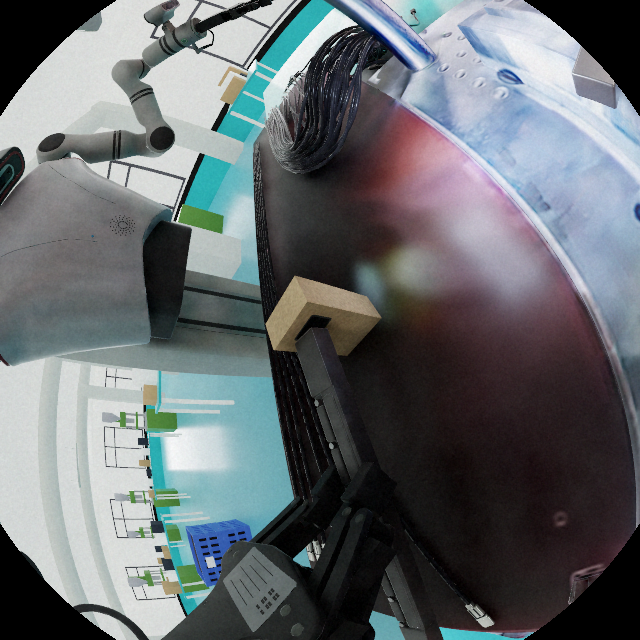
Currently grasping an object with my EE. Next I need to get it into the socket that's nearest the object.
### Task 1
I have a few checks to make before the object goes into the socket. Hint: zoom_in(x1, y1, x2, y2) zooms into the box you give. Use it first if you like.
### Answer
zoom_in(220, 290, 400, 470)
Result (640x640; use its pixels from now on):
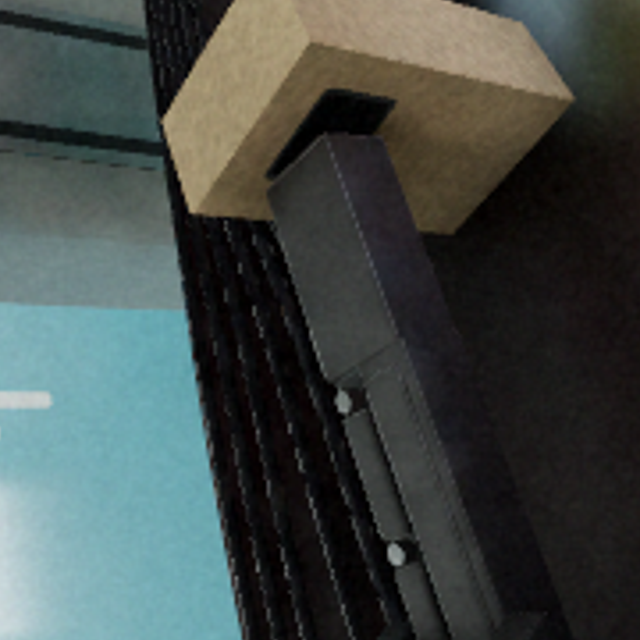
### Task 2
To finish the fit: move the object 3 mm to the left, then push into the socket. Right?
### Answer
Not yet. That move goes the wrong way. Swing the object's tail end 5 deg to the right and 11 deg toward the viewer, pivoting on its leading end. Move the object 3 mm to the right. Then guide it straight in.
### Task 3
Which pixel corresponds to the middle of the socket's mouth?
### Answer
[330, 139]
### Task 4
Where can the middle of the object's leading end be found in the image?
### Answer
[321, 161]
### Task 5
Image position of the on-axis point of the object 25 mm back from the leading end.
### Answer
[373, 310]
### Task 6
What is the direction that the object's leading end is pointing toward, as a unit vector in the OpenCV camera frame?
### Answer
[-0.31, -0.84, 0.45]
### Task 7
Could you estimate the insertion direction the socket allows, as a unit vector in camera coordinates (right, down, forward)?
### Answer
[-0.35, -0.71, 0.61]
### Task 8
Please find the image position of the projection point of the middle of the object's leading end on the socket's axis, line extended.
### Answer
[337, 155]
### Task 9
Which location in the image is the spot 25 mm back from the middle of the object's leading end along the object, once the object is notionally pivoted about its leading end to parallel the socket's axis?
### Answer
[381, 294]
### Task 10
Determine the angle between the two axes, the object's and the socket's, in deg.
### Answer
12
